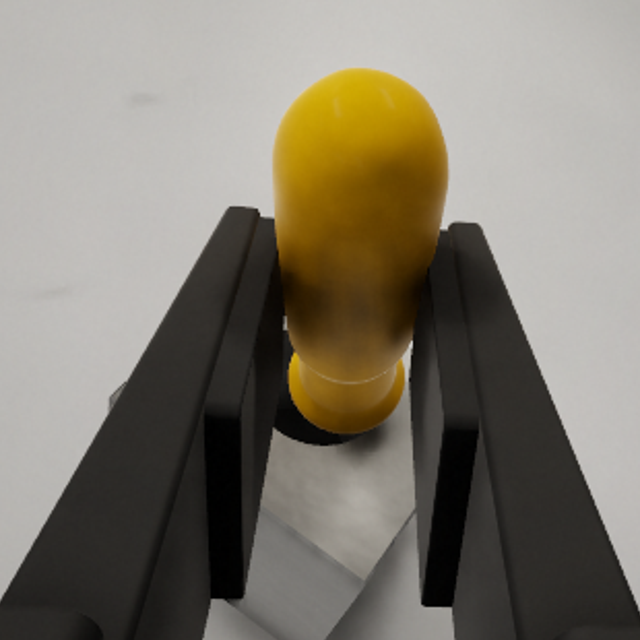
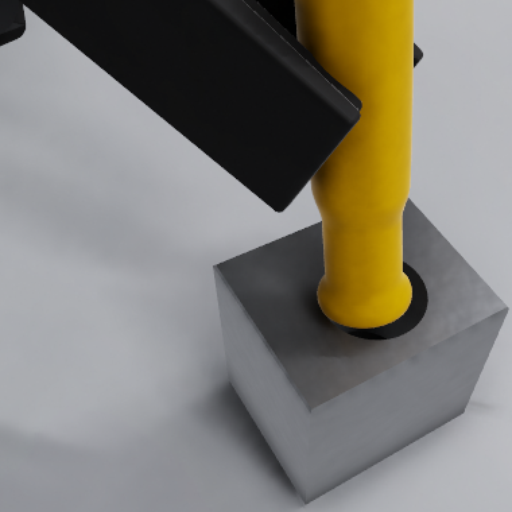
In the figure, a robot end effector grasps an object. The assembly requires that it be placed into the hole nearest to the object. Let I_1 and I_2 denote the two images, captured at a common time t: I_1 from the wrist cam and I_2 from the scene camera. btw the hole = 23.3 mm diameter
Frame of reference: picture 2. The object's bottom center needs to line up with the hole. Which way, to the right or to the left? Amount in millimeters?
Right, 1.6 mm
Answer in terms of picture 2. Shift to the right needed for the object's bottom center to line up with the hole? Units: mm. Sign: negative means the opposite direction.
1.6
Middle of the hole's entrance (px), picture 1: (318, 383)
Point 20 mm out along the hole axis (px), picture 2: (383, 230)
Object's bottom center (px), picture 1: (346, 381)
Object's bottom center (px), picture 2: (364, 301)
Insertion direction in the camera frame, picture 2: [-0.08, 0.57, 0.82]
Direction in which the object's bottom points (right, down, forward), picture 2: [0.04, 0.76, 0.65]
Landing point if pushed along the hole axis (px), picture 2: (363, 308)
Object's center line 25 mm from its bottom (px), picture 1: (350, 325)
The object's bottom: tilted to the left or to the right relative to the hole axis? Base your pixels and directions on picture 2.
Right
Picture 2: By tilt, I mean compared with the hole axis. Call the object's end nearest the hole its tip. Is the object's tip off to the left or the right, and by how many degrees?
The right, 8°
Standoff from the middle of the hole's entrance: 2.4 mm
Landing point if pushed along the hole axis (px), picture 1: (343, 388)
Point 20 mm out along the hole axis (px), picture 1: (344, 318)
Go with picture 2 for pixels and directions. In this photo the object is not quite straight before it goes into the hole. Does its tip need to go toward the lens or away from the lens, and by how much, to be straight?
Away from the lens, 14°
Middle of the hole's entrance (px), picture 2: (373, 294)
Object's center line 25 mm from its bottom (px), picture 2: (360, 194)
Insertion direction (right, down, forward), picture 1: [-0.29, 0.53, 0.80]
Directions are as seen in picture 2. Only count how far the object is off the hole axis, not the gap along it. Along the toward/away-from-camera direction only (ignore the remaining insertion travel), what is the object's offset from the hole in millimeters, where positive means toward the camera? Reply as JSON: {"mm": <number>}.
{"mm": 4.0}
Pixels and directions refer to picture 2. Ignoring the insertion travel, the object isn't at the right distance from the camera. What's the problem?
It's too close to the camera.
